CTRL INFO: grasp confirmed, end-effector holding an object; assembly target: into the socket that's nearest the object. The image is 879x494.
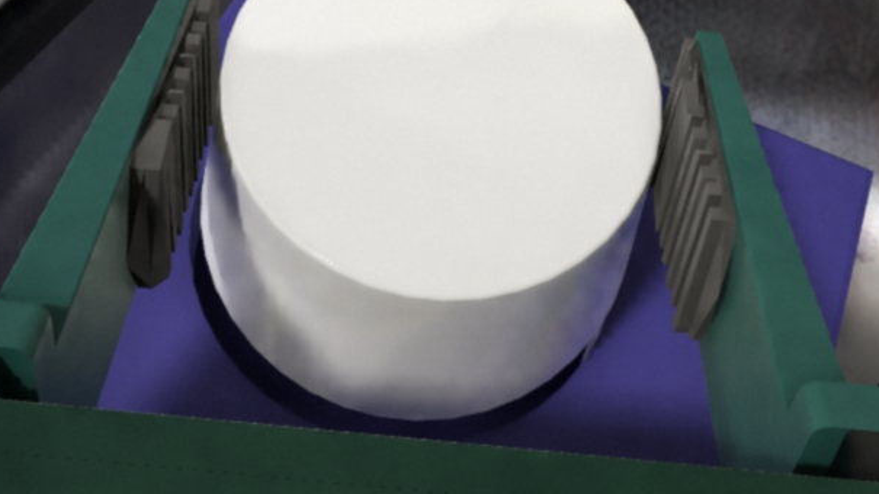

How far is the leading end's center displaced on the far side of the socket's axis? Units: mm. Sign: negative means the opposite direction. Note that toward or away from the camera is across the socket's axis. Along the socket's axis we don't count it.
0.4
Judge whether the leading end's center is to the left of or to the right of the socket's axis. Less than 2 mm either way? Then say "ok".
ok
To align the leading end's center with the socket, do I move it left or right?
left
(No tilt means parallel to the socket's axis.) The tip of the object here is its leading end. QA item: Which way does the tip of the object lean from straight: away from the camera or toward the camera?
The tip leans 7.3° away from the camera.
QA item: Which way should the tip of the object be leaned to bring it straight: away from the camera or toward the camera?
The tip should be leaned 7.3° toward the camera.
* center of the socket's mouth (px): [407, 232]
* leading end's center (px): [419, 202]
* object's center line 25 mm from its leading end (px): [431, 149]
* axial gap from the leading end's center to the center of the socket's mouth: 12.1 mm
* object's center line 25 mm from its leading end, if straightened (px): [436, 134]
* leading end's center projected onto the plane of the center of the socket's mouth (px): [412, 231]
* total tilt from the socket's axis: 7.3 degrees
